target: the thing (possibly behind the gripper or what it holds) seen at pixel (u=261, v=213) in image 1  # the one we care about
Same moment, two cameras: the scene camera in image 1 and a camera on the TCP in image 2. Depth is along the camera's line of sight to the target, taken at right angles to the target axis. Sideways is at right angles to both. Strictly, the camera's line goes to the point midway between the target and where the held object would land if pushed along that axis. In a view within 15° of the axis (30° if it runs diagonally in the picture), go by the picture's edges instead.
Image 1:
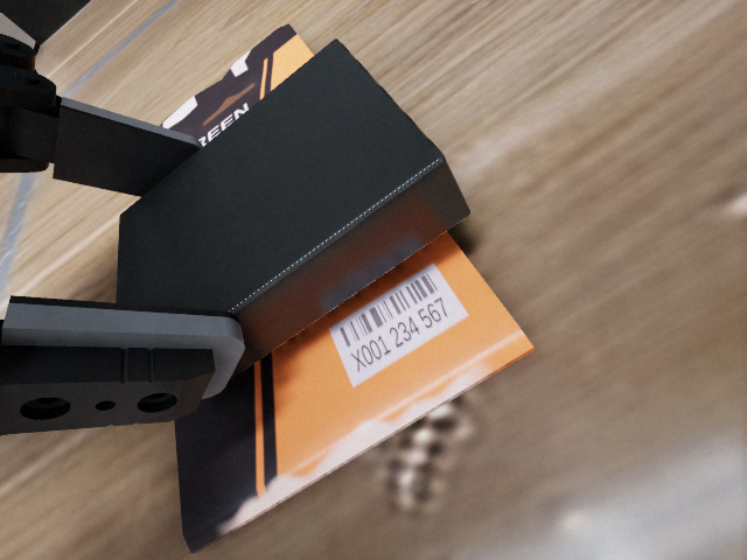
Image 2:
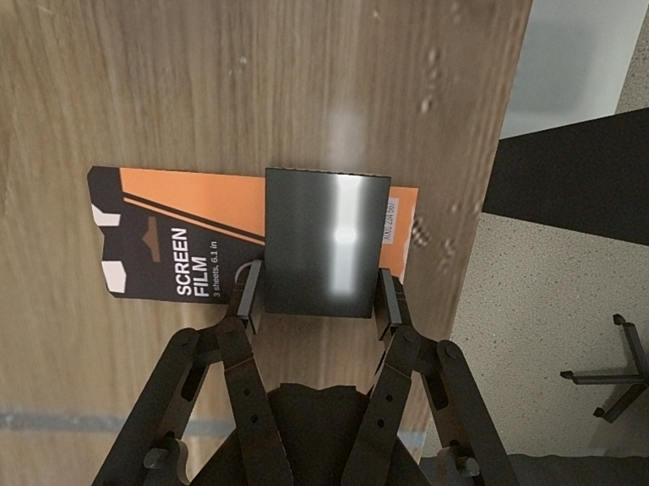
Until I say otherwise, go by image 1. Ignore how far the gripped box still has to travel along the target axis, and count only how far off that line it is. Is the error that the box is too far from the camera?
No
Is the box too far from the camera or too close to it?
Too close to the camera, by 25.4 mm.
